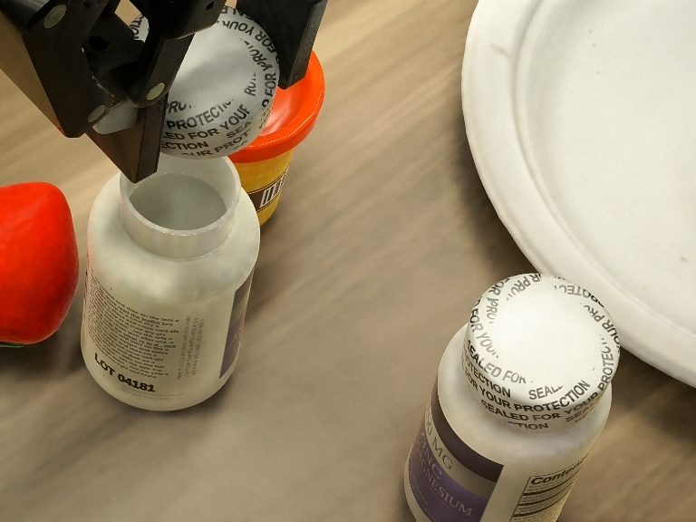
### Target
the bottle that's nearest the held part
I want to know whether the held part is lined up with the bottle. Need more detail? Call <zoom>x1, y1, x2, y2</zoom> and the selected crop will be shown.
<zoom>0, 0, 300, 300</zoom>
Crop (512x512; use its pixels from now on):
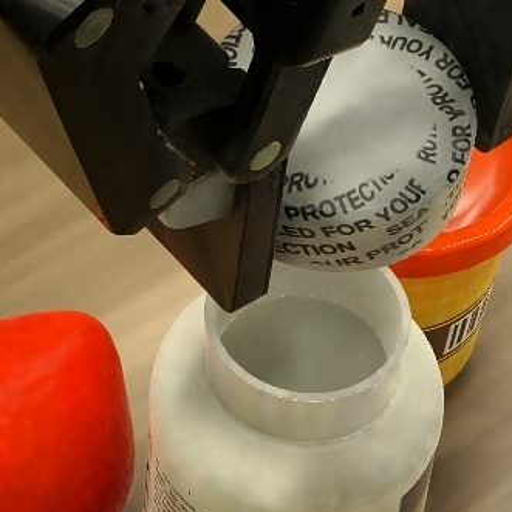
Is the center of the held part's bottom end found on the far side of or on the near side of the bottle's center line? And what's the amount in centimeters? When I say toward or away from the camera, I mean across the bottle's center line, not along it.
Far side, 0.40 cm
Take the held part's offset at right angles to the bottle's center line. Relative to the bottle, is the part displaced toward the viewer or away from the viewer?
Away from the viewer
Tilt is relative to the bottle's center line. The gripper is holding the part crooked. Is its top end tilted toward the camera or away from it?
toward
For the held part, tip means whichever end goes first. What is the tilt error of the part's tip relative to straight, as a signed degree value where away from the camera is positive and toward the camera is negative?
+2°
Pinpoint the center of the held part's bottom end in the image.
[331, 170]
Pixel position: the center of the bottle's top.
[308, 314]
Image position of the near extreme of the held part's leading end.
[317, 277]
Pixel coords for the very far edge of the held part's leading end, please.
[345, 66]
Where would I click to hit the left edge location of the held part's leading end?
[201, 152]
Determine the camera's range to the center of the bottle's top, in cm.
56.0 cm
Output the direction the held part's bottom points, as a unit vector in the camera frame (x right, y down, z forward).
[-0.14, 0.52, 0.84]
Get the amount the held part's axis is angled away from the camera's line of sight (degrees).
36°
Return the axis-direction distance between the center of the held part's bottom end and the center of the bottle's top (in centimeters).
3.12 cm
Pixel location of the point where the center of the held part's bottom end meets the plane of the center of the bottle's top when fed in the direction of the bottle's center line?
[314, 294]
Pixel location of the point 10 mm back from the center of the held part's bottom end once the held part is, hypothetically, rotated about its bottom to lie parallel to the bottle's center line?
[337, 128]
